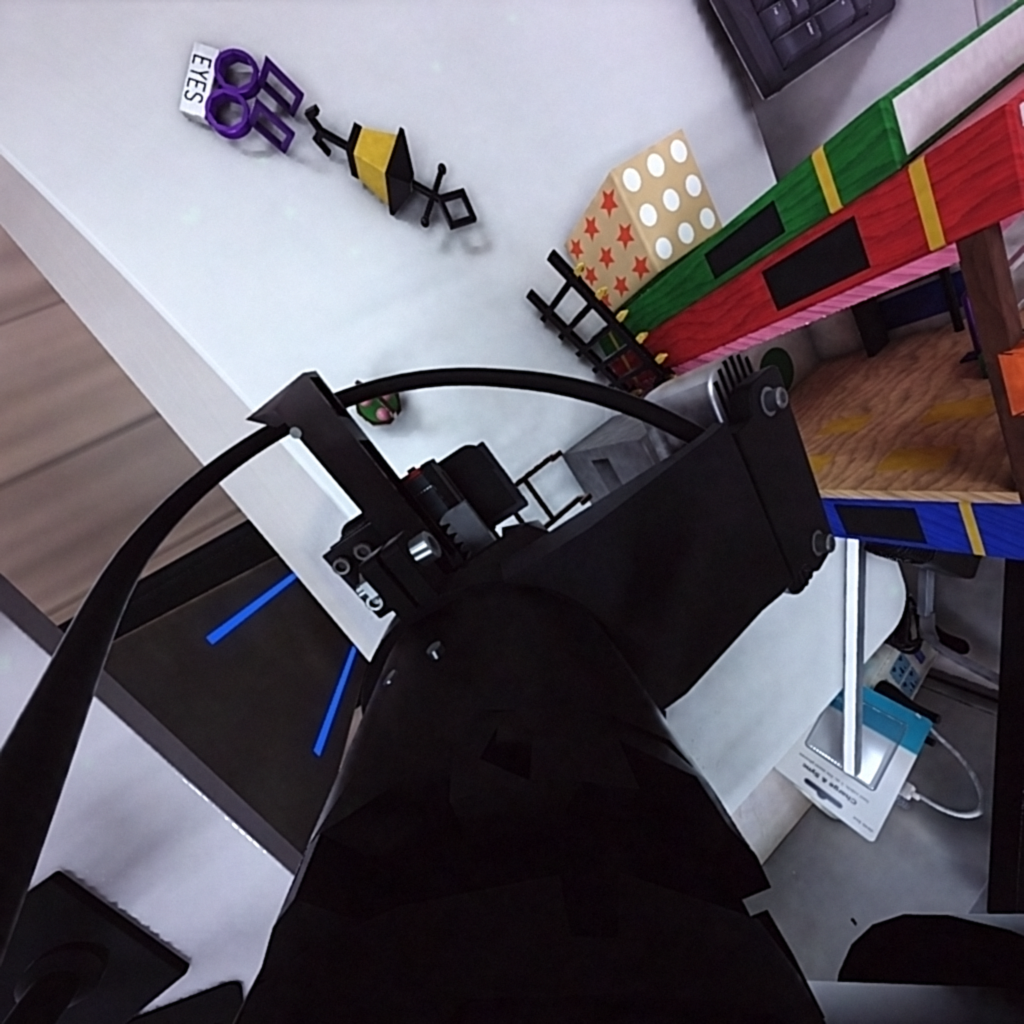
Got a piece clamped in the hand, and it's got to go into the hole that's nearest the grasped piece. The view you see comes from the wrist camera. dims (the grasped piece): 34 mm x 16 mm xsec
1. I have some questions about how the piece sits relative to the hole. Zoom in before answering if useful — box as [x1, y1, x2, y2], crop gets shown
[450, 370, 680, 600]
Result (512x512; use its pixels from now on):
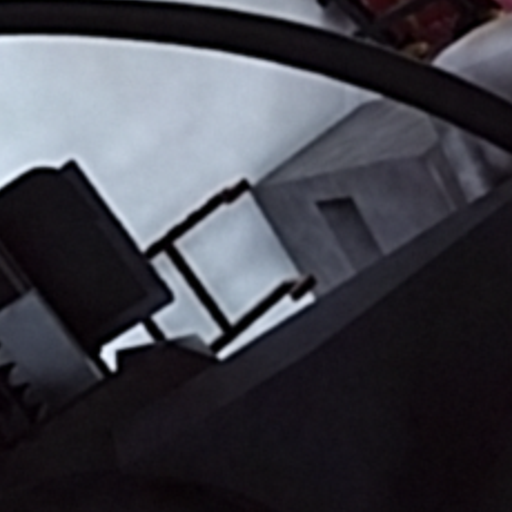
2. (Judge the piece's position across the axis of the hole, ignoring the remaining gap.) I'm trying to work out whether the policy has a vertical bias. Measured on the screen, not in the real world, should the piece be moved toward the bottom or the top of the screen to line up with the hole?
Bottom
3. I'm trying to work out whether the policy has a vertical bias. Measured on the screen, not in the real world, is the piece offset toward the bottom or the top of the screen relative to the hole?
Top
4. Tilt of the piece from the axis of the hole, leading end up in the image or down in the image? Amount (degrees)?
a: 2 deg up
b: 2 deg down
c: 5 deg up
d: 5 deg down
a
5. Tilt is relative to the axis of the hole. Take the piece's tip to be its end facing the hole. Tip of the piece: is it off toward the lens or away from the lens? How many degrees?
Away from the lens, 4°
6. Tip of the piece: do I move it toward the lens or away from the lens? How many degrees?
Toward the lens, 4°
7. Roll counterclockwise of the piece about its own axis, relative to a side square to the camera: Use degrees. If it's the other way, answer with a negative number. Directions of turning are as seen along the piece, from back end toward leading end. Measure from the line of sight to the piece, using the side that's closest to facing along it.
-11
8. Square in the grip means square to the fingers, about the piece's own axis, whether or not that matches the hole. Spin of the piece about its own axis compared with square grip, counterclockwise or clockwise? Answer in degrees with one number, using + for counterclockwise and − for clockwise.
5
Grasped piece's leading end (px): x=269, y=234
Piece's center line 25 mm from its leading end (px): x=201, y=289
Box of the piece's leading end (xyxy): [221, 176, 318, 287]
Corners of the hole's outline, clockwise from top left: x=314, y=201, x=350, y=196, x=415, y=308, x=374, y=304
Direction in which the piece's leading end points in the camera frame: [0.75, -0.61, 0.26]
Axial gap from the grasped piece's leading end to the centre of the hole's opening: 20 mm
